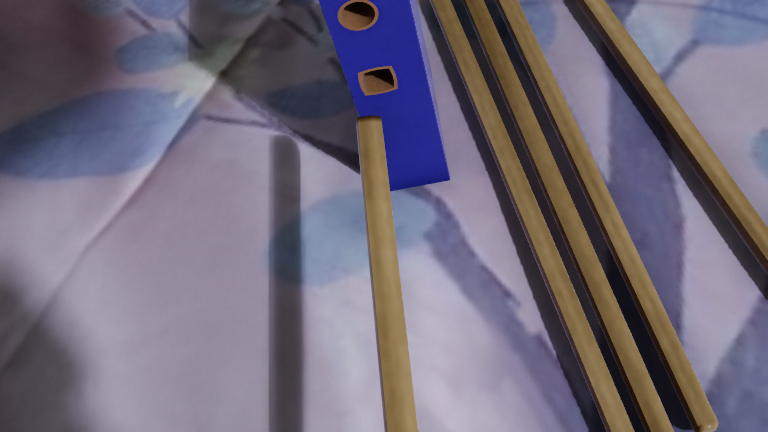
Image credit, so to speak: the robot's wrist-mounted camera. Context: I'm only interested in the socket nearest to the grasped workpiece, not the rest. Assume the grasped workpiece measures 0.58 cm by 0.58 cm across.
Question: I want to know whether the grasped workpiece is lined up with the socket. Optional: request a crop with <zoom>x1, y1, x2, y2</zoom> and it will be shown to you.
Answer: <zoom>290, 20, 450, 180</zoom>
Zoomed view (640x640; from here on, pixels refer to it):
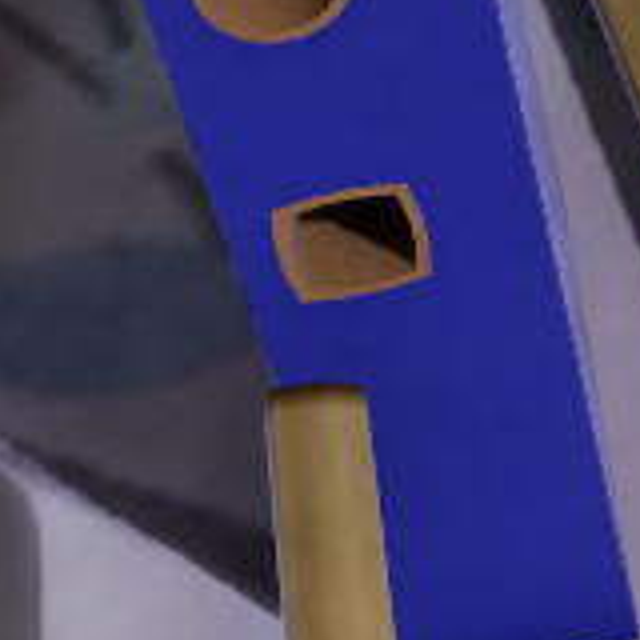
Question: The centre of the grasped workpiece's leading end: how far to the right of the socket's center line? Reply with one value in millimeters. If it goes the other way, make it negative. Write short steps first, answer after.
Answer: Leading end at [315, 408], socket at [352, 244]
Gap along the axis ≈ 8.9 mm
Pushed straight in, it lands at [302, 292]
Its miss has a component of 55.0 px to the left
Scale that way ≈ 17.27 px/mm
Offset = 55.0 / 17.27 = 3.2 mm
So: -3.2
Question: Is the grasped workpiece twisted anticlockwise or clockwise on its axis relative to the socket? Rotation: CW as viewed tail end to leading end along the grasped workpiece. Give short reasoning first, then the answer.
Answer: Across its leading end, its midline runs from [264, 410] to [366, 406]
Matched to the socket, that would run from [265, 418] to [365, 398]
So it's rolled about 13° clockwise
So: clockwise
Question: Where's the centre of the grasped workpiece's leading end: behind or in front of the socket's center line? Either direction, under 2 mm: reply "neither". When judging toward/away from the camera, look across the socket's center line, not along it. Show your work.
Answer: Leading end at [315, 408], socket at [352, 244]
Gap along the axis ≈ 8.9 mm
Pushed straight in, it lands at [302, 292]
Its miss has a component of 42.6 px away from the viewer
Scale that way ≈ 11.98 px/mm
Offset = 42.6 / 11.98 = 3.6 mm
So: behind
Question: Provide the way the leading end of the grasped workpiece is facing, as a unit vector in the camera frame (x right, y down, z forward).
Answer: [-0.09, -0.81, 0.58]
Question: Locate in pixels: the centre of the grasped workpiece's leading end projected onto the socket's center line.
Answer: [366, 360]
